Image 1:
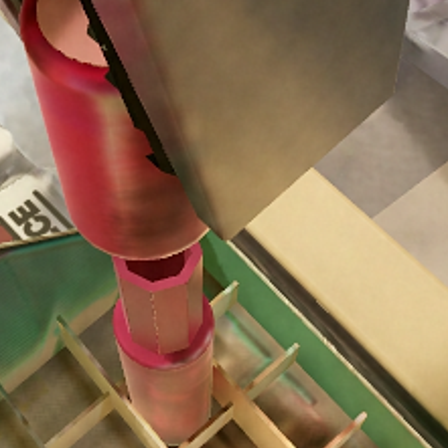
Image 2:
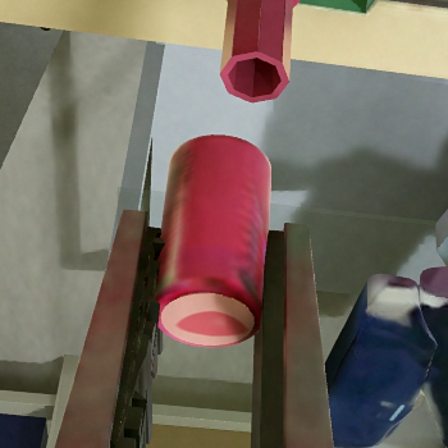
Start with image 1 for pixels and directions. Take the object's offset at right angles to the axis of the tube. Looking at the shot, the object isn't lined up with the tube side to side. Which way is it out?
Left

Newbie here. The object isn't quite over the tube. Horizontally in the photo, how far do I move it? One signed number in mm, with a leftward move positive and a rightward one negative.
-1 mm

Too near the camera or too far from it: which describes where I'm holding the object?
Too near the camera.

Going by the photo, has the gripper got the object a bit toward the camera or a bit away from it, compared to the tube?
A bit toward the camera, 6 mm.

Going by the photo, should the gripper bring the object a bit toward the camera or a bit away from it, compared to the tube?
A bit away from the camera, 6 mm.
